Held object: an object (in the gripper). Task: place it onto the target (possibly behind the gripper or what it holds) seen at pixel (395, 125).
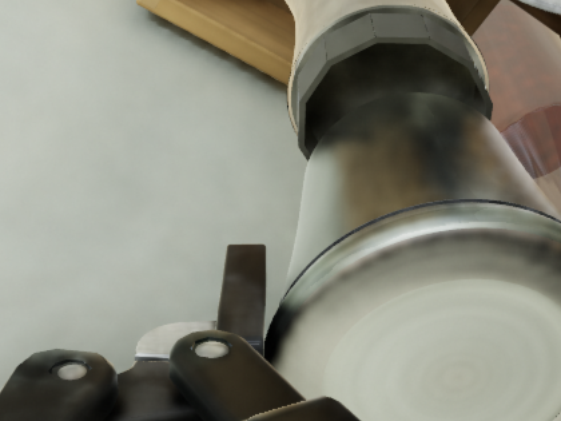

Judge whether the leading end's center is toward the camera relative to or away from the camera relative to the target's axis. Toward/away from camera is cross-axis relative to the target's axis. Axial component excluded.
Away
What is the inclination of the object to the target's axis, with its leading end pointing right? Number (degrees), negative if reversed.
-1.0
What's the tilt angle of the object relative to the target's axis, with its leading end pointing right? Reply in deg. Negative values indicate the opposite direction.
-1.0
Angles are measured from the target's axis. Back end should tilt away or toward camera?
away
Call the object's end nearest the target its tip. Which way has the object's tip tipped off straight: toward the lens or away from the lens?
Away from the lens, by 2.3°.
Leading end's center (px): x=409, y=187
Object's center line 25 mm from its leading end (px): x=425, y=254
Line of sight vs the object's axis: 33.5°
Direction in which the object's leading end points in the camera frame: [0.03, -0.56, 0.83]
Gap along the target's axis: 4 mm
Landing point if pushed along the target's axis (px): x=406, y=176
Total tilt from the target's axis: 2.6°
